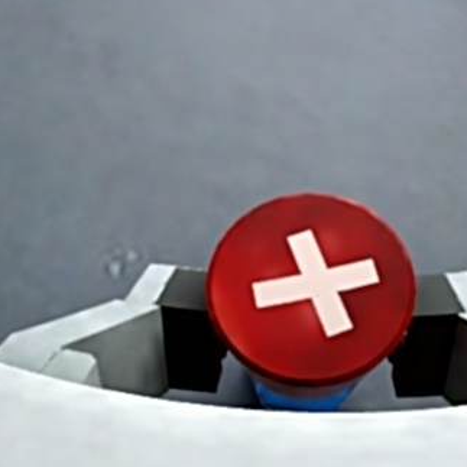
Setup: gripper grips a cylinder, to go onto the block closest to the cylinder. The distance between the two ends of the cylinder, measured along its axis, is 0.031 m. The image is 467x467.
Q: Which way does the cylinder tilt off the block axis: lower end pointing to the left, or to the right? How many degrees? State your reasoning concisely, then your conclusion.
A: Lower end at (307, 325)
30 mm back along its center line: (311, 283)
If it were straight, that would be at (325, 286)
The difference has a component of 13.7 px to the left
At about 6.86 px/mm, that's 13.7 / 6.86 = 2.0 mm
Its tail end leans asin(2.0 / 30) = 4° that way, so its lower end points to the right
Answer: 4 deg right

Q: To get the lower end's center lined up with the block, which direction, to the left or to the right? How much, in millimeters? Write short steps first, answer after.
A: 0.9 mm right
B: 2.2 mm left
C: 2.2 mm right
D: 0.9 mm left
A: Lower end at (307, 325), block at (307, 357)
Gap along the axis ≈ 28.7 mm
Pushed straight on, it lands at (298, 347)
Its miss has a component of 9.0 px to the left
Scale that way ≈ 4.0 px/mm
Offset = 9.0 / 4.0 = 2.2 mm
Answer: C

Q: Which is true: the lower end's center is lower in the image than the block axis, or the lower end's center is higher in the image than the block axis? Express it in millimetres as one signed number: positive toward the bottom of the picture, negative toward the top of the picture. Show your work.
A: Lower end at (307, 325), block at (307, 357)
Gap along the axis ≈ 28.7 mm
Pushed straight on, it lands at (298, 347)
Its miss has a component of 9.7 px toward the top of the picture
Scale that way ≈ 3.74 px/mm
Offset = 9.7 / 3.74 = 2.6 mm
Answer: -2.6

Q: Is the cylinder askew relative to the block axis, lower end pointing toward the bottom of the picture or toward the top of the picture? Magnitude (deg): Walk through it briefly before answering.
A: Lower end at (307, 325)
30 mm back along its center line: (311, 283)
If it were straight, that would be at (325, 286)
The difference has a component of 2.3 px toward the top of the picture
At about 6.4 px/mm, that's 2.3 / 6.4 = 0.4 mm
Its tail end leans asin(0.4 / 30) = 1° that way, so its lower end points toward the bottom of the picture
Answer: 1 deg down

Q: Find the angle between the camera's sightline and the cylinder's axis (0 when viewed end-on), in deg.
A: 12
